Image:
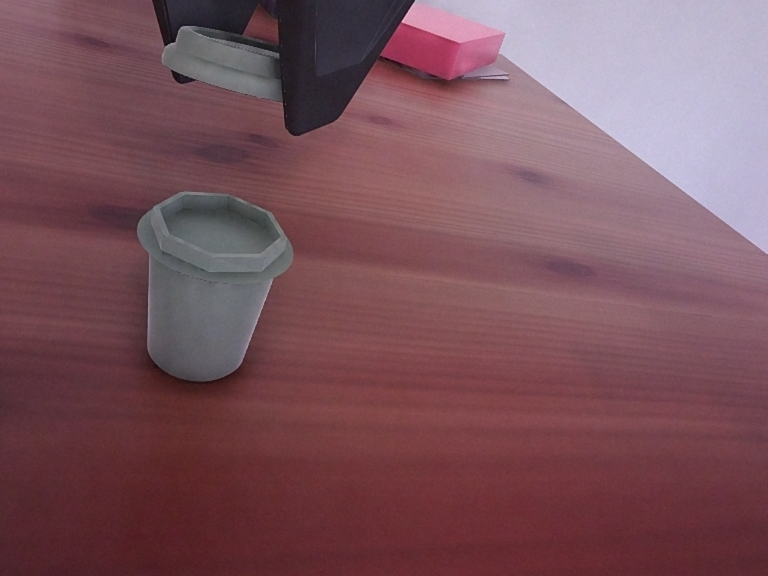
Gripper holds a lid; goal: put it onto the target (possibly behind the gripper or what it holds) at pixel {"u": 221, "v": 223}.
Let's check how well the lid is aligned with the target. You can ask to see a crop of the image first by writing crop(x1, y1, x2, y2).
crop(40, 20, 350, 330)
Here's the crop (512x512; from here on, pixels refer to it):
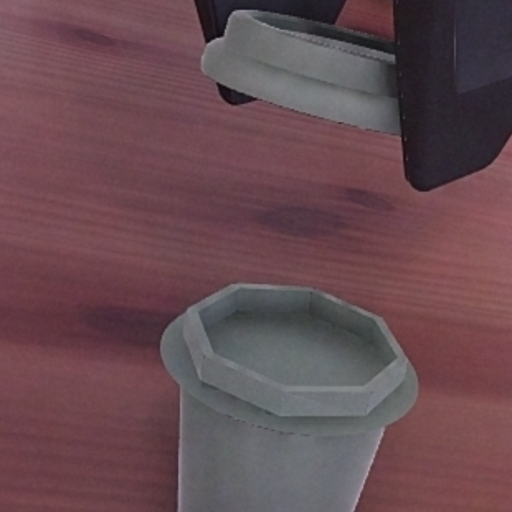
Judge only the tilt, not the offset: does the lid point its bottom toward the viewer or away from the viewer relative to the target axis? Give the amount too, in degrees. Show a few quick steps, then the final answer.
If it were straight, the lid would be seen about 73° from end-on
It's seen about 82° from end-on
Its tail end leans 82 - 73 = 9° away from the viewer, so its bottom points toward the viewer
=> Toward, 9 deg
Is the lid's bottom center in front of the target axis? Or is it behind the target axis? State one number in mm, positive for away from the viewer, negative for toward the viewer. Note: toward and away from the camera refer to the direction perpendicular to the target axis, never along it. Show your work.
Bottom at (351, 103), target at (299, 335)
Gap along the axis ≈ 32.8 mm
Pushed straight on, it lands at (306, 328)
Its miss has a component of 7.7 px away from the viewer
Scale that way ≈ 3.46 px/mm
Offset = 7.7 / 3.46 = 2.2 mm
=> 2.2
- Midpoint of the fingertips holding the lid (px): (349, 129)
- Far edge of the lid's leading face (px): (355, 85)
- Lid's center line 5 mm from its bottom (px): (358, 62)
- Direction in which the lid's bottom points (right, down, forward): [-0.25, 0.89, 0.38]
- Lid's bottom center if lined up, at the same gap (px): (345, 107)
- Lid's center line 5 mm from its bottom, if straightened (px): (359, 63)
